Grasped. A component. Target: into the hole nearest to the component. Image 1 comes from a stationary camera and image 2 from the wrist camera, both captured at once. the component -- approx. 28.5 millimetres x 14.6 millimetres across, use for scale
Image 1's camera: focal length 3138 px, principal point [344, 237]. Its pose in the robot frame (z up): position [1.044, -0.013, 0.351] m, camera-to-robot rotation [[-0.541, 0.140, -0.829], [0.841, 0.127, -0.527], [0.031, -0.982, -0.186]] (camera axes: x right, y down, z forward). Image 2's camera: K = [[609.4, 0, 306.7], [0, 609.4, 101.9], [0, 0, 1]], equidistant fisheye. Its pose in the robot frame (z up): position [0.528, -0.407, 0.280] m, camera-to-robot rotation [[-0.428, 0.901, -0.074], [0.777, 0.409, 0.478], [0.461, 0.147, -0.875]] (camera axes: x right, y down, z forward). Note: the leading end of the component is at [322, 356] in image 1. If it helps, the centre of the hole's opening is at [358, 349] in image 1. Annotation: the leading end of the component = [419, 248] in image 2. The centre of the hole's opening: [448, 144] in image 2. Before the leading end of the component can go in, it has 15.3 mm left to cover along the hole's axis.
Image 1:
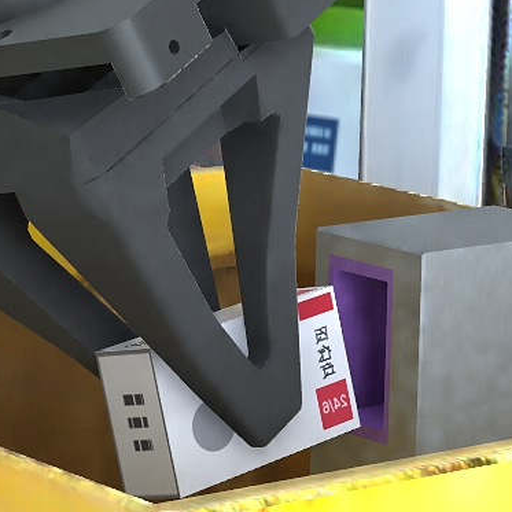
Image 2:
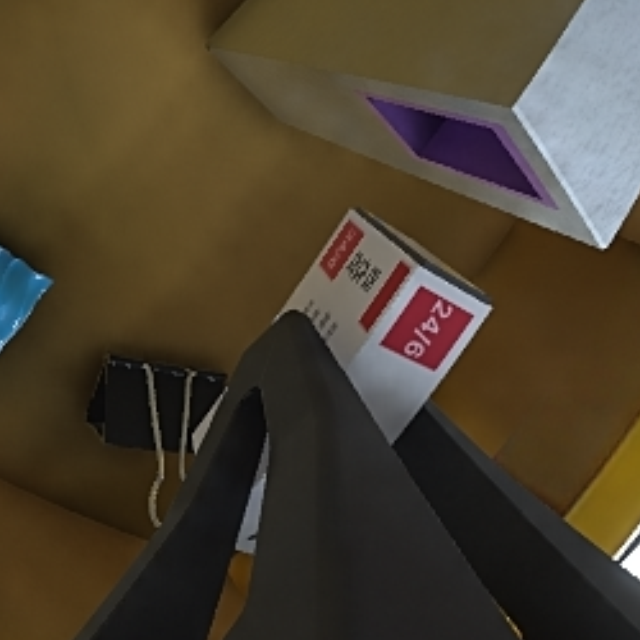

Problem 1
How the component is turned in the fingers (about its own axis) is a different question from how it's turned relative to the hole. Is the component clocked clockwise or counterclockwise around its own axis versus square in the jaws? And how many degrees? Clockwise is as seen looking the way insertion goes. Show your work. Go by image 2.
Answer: Across its leading end, its midline runs from [383, 226] to [451, 268]
Square in the fingers, that would run from [384, 227] to [451, 268]
So it's rolled about 1° counterclockwise
Answer: Counterclockwise, 1°
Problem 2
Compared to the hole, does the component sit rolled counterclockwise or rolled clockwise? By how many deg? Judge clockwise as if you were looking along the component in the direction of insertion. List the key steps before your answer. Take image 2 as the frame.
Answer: Across its leading end, its midline runs from [383, 226] to [451, 268]
Matched to the hole, that would run from [388, 230] to [446, 264]
So it's rolled about 12° counterclockwise
Answer: Counterclockwise, 12°
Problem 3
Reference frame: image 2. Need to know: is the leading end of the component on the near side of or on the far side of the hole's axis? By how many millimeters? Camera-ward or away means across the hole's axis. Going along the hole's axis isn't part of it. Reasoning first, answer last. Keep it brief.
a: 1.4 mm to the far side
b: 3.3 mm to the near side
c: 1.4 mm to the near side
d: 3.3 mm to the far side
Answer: Image 2: leading end at [419, 248], hole at [448, 144]
Image 1: leading end at [322, 356], hole at [358, 349]
Let g be the gap along the axis, d the offset away from image 2's camera, and s the offset to the right in image 2
s ≈ 6.1 mm
In image 2 it looks 15.5 mm out along the axis: 0.95 g + 0.3 d - 0.01 s = 15.5
In image 1 it looks 0.4 mm across the axis (down is positive): 0.91 d - 0.42 s = 0.4
Solving: g = 15.4 mm, d = 3.3 mm
Answer: d
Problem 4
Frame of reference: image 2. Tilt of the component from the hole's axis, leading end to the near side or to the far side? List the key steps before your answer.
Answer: If it were straight, the component would be seen about 82° from end-on
It's seen about 93° from end-on
Its back end leans 93 - 82 = 11° to the far side, so its leading end points to the near side
Answer: Near side
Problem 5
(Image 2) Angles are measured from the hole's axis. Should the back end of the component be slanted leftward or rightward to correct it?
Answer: It should be slanted leftward.
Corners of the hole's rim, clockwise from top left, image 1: [333, 268], [387, 281], [383, 431], [329, 414]
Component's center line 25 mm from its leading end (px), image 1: [239, 387]
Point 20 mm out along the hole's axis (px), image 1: [281, 361]
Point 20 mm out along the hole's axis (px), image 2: [369, 246]
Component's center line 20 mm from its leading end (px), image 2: [347, 351]
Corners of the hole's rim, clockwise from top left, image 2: [364, 96], [491, 128], [543, 200], [417, 156]
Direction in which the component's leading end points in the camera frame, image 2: [0.55, -0.83, 0.05]
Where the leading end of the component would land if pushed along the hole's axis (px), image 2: [475, 172]
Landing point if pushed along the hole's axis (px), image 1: [380, 347]
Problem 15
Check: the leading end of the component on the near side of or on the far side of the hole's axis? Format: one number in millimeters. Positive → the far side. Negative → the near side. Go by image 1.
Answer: -7.0
